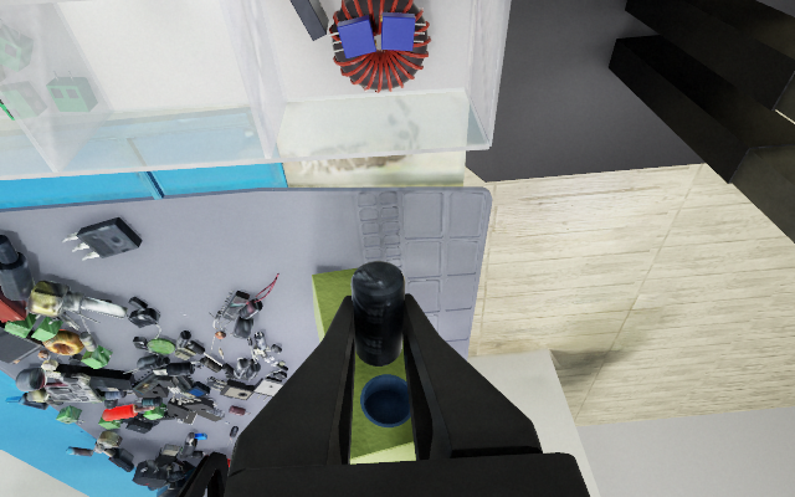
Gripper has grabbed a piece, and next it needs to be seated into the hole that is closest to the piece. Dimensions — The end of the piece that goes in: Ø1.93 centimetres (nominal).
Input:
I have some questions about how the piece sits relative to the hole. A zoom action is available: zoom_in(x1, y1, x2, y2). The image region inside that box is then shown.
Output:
zoom_in(290, 247, 540, 497)
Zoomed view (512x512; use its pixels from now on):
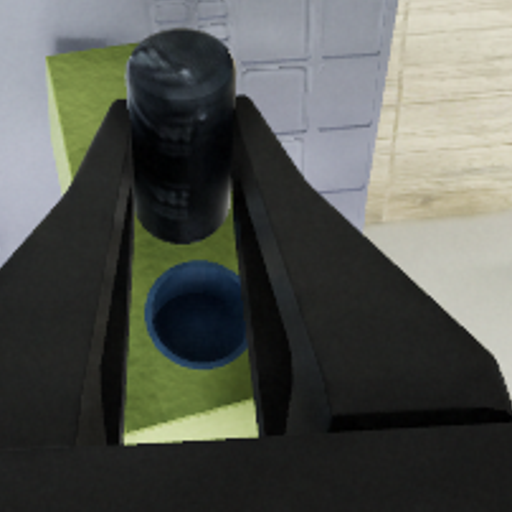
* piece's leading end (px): (182, 208)

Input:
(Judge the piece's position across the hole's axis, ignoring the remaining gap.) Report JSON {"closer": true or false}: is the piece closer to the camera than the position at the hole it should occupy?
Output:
{"closer": false}
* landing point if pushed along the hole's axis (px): (177, 249)

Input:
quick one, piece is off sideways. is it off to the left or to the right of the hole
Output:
to the left

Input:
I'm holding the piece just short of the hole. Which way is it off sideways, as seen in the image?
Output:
Left.
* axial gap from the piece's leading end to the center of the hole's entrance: 16 mm
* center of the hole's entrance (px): (201, 312)

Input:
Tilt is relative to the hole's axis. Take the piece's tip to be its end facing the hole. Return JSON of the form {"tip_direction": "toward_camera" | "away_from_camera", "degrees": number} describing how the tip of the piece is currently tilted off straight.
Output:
{"tip_direction": "toward_camera", "degrees": 4}

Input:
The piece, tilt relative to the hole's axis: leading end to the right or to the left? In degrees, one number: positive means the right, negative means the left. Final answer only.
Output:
5

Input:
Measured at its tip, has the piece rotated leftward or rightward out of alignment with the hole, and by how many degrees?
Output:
Rightward, 5°
